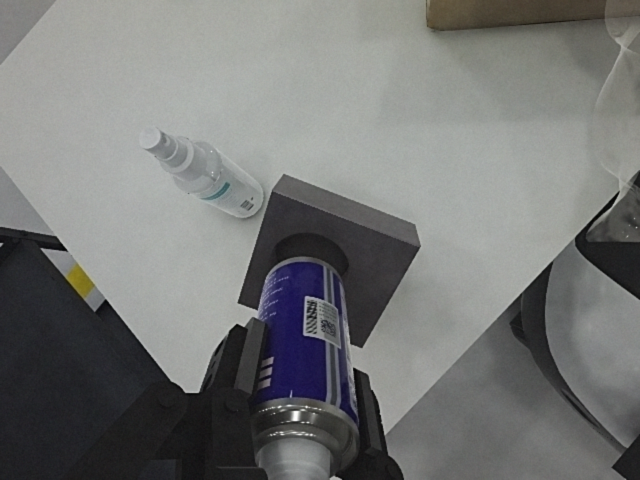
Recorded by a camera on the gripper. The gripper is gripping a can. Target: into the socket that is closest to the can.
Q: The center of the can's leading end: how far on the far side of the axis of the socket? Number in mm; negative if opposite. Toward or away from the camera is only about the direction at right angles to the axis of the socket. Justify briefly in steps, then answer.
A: Leading end at (303, 289), socket at (308, 269)
Gap along the axis ≈ 17.9 mm
Pushed straight in, it lands at (308, 272)
Its miss has a component of 3.0 px farther from the camera
Scale that way ≈ 1.39 px/mm
Offset = 3.0 / 1.39 = 2.2 mm
Answer: 2.2
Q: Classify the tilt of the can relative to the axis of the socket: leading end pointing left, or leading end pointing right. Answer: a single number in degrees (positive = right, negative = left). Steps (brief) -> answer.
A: Leading end at (303, 289)
50 mm back along its center line: (300, 358)
If it were straight, that would be at (285, 355)
The difference has a component of 14.9 px right
At about 2.28 px/mm, that's 14.9 / 2.28 = 6.5 mm
Its rear end leans asin(6.5 / 50) = 7° that way, so its leading end points left
Answer: -7
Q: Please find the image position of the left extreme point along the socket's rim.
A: (269, 258)
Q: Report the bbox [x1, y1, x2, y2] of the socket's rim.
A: [268, 232, 349, 302]
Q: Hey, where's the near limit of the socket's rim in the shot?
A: (318, 234)
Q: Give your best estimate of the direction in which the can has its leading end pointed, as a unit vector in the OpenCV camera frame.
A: [-0.01, -0.48, 0.88]
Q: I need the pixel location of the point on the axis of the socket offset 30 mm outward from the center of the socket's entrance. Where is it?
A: (300, 299)
